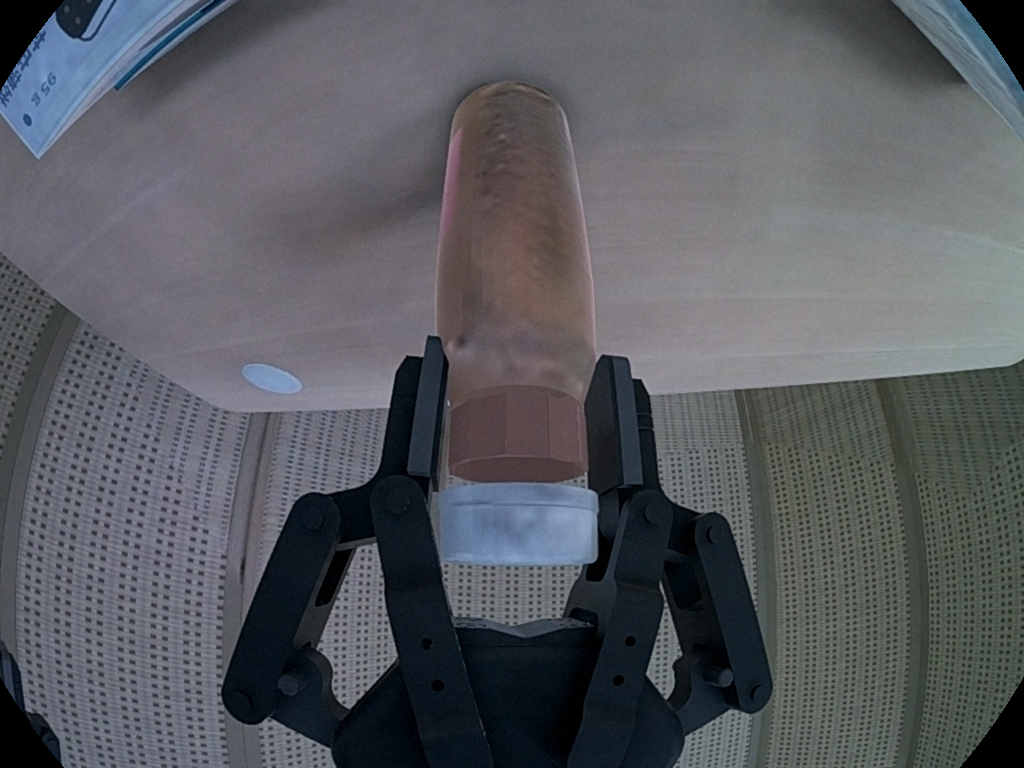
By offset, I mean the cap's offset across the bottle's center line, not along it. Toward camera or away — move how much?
6 mm toward the camera.
